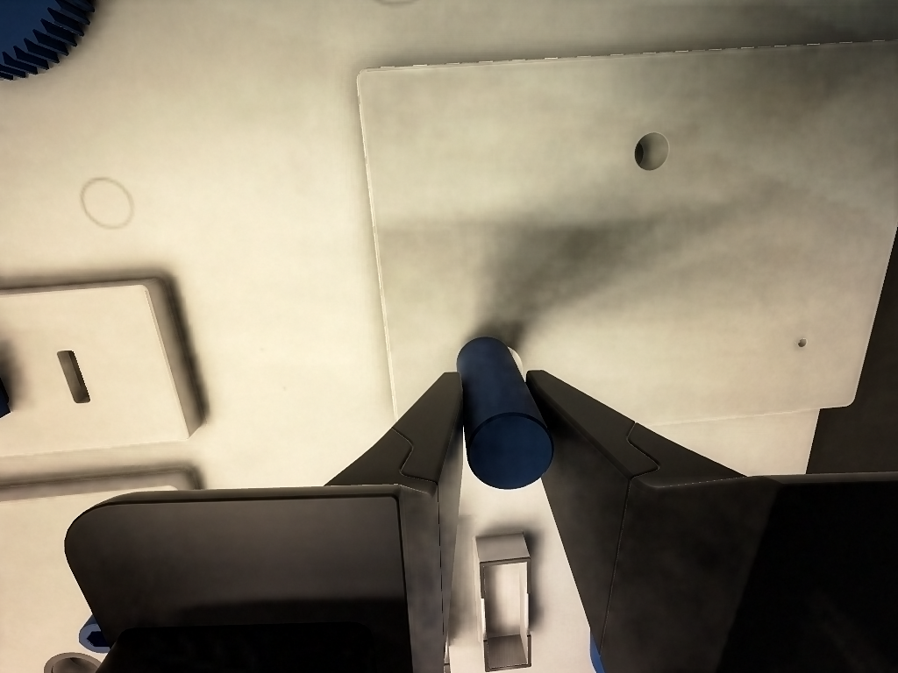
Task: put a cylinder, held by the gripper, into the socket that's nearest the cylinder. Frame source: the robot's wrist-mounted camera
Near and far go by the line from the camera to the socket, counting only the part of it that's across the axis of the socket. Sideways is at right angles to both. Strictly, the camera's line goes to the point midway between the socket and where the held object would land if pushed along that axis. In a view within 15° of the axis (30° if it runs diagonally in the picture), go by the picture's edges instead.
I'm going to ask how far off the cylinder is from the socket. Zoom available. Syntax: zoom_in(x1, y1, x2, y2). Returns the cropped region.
zoom_in(340, 190, 600, 450)
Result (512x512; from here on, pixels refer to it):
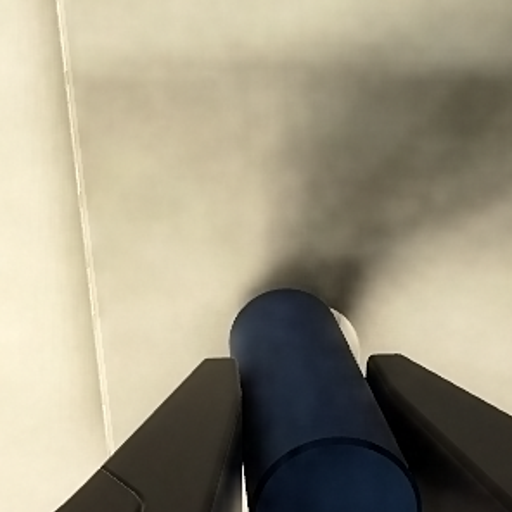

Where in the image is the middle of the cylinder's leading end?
(284, 340)

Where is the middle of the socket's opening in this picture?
(303, 355)

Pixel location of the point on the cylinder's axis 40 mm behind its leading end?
(322, 471)

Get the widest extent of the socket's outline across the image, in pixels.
110 px

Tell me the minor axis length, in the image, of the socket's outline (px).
99 px

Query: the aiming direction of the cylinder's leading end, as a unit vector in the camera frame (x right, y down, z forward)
[-0.02, -0.29, 0.96]

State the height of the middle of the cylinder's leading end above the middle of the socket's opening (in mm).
3 mm

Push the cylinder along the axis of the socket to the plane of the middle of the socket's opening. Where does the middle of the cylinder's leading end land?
(281, 334)

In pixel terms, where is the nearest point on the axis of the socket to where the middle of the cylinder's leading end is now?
(306, 362)

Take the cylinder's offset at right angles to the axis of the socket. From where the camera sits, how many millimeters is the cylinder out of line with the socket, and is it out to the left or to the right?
2 mm, to the left

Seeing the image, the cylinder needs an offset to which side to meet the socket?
The right

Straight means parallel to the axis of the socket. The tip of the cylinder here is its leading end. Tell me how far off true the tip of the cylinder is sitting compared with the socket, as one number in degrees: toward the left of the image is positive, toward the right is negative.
-2°

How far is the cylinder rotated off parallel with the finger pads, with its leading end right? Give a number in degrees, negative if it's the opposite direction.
-1

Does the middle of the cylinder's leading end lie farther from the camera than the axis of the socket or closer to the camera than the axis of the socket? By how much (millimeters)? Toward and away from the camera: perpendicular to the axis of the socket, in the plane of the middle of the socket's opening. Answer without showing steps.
closer, 5 mm

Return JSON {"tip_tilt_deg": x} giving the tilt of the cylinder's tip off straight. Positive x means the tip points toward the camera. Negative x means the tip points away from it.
{"tip_tilt_deg": -3}

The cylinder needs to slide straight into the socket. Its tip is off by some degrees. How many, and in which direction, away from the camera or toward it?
3 degrees, away from the camera.
